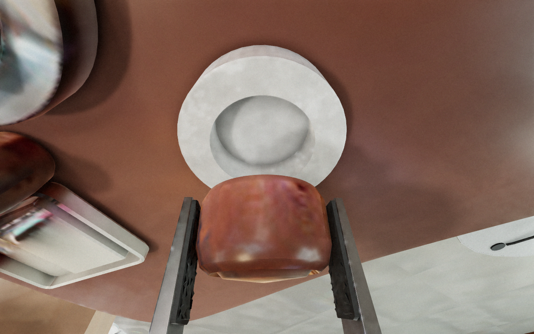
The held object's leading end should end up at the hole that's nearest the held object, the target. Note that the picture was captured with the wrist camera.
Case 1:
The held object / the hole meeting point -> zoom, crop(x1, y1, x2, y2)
crop(110, 54, 390, 334)
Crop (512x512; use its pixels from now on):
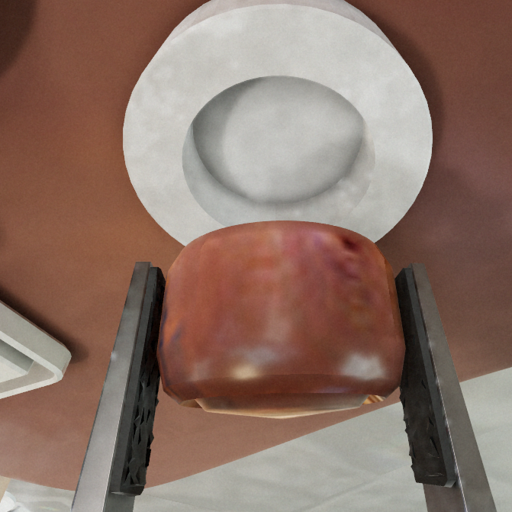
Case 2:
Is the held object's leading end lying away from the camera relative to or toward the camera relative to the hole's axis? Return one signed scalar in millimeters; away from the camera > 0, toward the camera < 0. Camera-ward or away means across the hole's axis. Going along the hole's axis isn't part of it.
9.7
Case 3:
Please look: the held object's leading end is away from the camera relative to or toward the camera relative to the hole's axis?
Away
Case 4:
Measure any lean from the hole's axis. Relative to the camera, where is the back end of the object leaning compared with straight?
Away from the camera
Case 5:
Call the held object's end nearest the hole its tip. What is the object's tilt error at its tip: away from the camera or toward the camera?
The tip is off by 22° toward the camera.
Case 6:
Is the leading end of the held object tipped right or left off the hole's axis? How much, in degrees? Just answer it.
0°
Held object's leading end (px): [280, 266]
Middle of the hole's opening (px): [279, 169]
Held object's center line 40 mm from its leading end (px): [282, 408]
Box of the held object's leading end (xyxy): [176, 219, 382, 297]
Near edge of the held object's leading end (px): [279, 219]
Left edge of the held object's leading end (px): [178, 268]
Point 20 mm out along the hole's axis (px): [279, 201]
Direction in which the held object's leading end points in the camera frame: [-0.02, -0.87, 0.50]
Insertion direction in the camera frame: [-0.02, -0.62, 0.79]
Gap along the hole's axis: 40.9 mm
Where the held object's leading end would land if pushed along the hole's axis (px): [279, 190]
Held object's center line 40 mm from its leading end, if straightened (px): [282, 390]
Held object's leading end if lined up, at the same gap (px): [280, 244]
